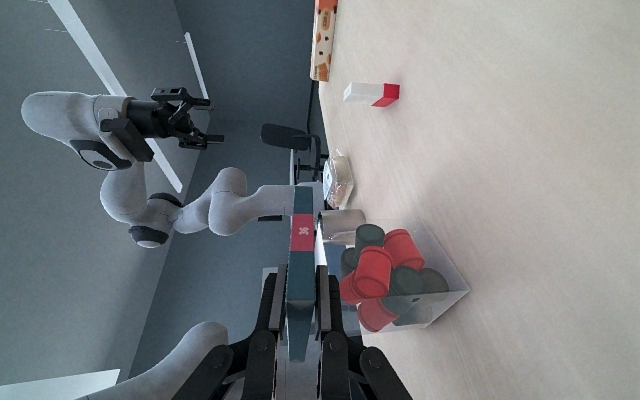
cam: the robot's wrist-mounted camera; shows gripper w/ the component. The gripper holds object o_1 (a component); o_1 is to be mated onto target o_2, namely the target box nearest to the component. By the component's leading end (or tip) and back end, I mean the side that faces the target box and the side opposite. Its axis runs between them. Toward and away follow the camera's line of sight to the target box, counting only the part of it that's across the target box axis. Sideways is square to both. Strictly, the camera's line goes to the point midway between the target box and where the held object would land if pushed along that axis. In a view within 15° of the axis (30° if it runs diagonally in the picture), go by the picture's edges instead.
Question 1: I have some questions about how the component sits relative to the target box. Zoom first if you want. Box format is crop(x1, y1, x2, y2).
crop(220, 120, 470, 370)
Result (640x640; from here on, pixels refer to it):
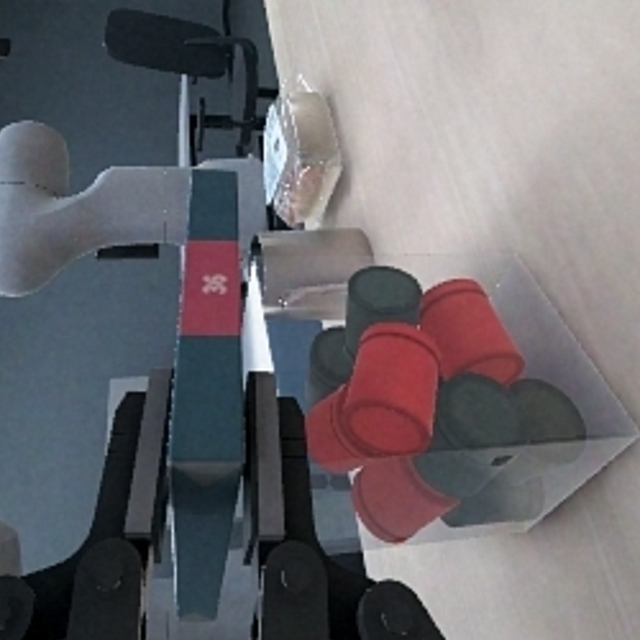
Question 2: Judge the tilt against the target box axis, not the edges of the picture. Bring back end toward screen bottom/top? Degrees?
Toward screen bottom, 4°
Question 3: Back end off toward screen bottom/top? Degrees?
Toward screen top, 4°
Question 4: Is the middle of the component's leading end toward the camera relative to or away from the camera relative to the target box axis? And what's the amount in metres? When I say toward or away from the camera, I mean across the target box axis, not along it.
Hard to tell from this view: probably between 0.023 m toward and 0.001 m away. I'd look again from closer, or from another side.
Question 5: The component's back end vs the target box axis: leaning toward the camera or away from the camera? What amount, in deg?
away, 4 degrees
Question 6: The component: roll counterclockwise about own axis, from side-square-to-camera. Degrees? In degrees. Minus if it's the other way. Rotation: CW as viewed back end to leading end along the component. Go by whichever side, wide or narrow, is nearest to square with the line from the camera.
+27
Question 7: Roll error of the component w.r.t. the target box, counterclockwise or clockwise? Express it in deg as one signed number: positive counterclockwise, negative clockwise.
-2
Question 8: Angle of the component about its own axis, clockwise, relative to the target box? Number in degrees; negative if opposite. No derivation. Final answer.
+2
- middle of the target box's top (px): [254, 407]
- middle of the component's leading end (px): [226, 410]
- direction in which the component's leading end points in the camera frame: [0.99, 0.04, 0.09]
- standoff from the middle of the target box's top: 0.011 m
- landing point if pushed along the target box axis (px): [256, 408]
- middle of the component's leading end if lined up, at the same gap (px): [224, 409]
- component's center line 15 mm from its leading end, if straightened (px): [185, 413]
